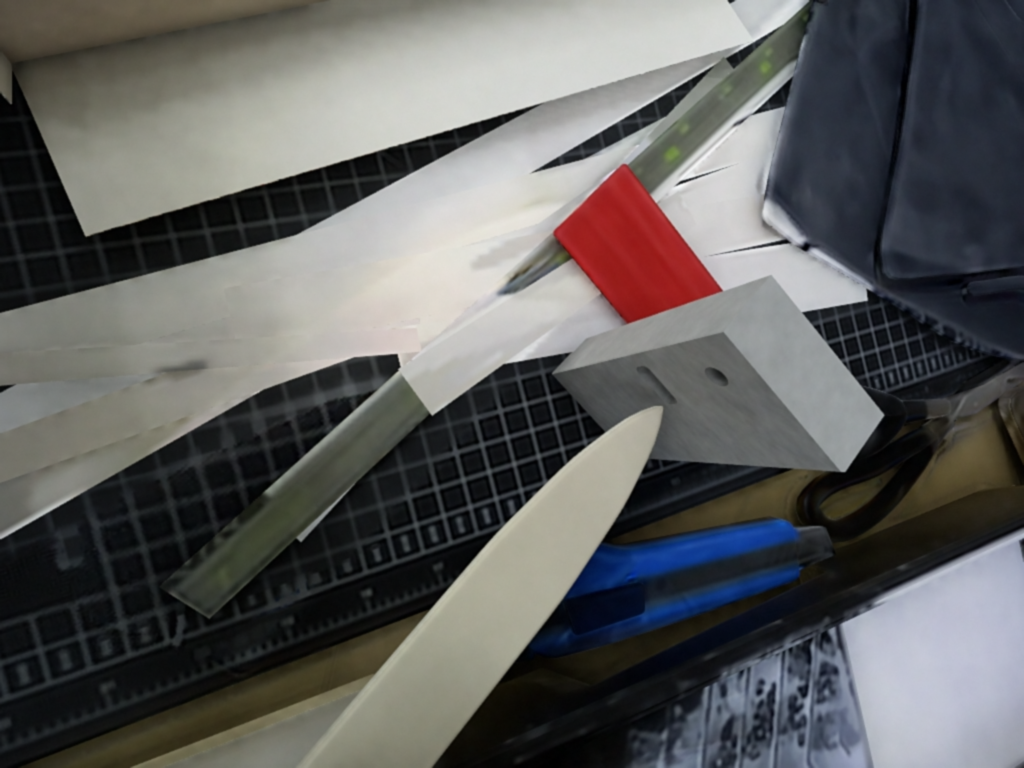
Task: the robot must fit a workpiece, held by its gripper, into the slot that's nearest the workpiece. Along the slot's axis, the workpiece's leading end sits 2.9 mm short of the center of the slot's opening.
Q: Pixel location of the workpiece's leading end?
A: (660, 406)

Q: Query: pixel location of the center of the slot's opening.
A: (656, 385)

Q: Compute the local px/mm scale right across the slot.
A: 3.5

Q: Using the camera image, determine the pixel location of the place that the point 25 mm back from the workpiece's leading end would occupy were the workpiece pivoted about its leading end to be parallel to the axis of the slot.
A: (607, 468)

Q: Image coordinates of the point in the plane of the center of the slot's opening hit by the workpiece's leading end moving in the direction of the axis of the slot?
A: (666, 399)

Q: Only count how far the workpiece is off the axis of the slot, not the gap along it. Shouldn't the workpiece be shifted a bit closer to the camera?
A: Yes

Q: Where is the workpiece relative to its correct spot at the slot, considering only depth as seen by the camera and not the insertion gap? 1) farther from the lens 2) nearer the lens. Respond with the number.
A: 1

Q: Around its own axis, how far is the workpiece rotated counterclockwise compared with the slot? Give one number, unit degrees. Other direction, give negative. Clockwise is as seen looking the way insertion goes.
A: 2

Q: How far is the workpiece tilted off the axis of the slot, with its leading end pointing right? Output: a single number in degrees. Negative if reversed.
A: -1

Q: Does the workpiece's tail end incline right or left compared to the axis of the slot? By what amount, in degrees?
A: 1° right

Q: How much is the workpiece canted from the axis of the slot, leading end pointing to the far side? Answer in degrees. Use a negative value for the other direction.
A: 1

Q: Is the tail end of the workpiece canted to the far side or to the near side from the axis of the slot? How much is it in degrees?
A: 1° to the near side

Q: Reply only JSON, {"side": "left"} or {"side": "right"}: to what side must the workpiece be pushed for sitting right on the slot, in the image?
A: {"side": "left"}
